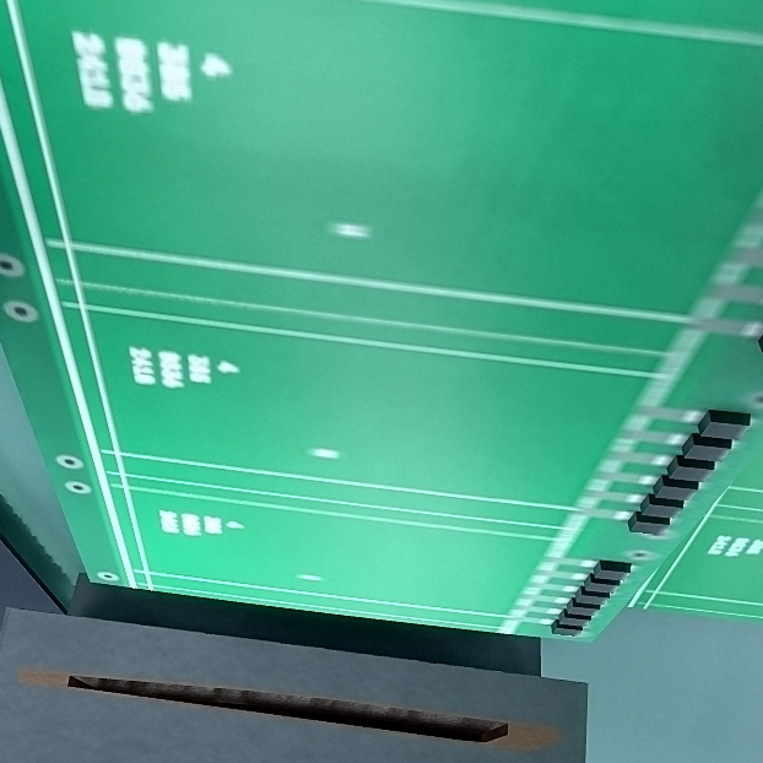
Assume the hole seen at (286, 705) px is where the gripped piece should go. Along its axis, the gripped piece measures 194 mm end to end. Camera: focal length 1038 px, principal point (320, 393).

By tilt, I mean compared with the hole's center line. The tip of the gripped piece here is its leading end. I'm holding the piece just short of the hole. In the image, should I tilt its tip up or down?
Up
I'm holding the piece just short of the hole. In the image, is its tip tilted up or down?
Down
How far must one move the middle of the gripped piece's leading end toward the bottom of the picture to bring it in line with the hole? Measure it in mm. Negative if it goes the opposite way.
+12
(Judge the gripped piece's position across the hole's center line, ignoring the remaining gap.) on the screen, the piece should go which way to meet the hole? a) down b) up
a
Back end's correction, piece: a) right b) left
b
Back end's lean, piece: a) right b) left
a
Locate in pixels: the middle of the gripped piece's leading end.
(340, 609)
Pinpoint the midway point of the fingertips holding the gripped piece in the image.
(411, 201)
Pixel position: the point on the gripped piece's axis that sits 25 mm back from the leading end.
(352, 545)
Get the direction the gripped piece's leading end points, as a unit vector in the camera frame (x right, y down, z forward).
[-0.05, 0.53, 0.85]
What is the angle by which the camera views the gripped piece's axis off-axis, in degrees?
21
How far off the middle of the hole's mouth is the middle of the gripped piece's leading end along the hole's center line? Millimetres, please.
Can't tell exactly when looking along the axis: roughly 22 to 43 mm. A side view would help.
